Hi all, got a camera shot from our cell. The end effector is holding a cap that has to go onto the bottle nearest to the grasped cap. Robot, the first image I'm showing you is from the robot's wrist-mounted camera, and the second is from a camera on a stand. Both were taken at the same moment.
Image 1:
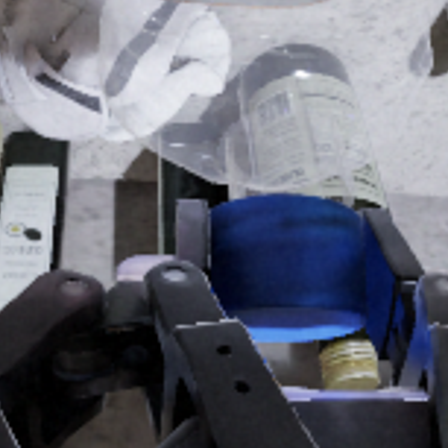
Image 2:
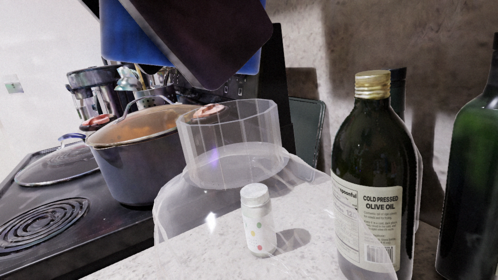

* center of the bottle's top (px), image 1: x=293, y=204
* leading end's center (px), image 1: x=279, y=224
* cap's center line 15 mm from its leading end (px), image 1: x=280, y=281
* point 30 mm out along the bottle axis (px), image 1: x=308, y=296
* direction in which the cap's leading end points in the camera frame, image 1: [0.05, -0.93, 0.35]
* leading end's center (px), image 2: x=185, y=68
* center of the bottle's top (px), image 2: x=226, y=110
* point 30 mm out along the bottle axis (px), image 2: x=210, y=20
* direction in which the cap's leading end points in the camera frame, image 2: [-0.10, 0.96, 0.24]
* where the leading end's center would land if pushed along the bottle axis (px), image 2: x=198, y=125
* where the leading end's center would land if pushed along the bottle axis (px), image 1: x=271, y=171

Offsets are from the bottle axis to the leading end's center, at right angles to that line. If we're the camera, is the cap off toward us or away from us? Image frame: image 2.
toward us

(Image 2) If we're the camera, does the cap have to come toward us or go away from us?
away from us

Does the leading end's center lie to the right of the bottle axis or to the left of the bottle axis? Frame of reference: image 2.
left

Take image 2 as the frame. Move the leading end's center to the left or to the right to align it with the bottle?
right

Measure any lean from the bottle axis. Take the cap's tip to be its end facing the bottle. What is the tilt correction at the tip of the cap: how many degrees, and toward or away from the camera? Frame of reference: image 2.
3° away from the camera

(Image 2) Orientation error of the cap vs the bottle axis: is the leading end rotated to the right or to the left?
left

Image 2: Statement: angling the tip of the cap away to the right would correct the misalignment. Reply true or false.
true

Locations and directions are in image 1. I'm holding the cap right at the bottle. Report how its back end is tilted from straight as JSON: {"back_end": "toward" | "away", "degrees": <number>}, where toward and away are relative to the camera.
{"back_end": "away", "degrees": 14}

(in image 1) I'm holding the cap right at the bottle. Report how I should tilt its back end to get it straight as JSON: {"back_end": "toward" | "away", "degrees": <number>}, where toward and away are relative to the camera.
{"back_end": "toward", "degrees": 14}
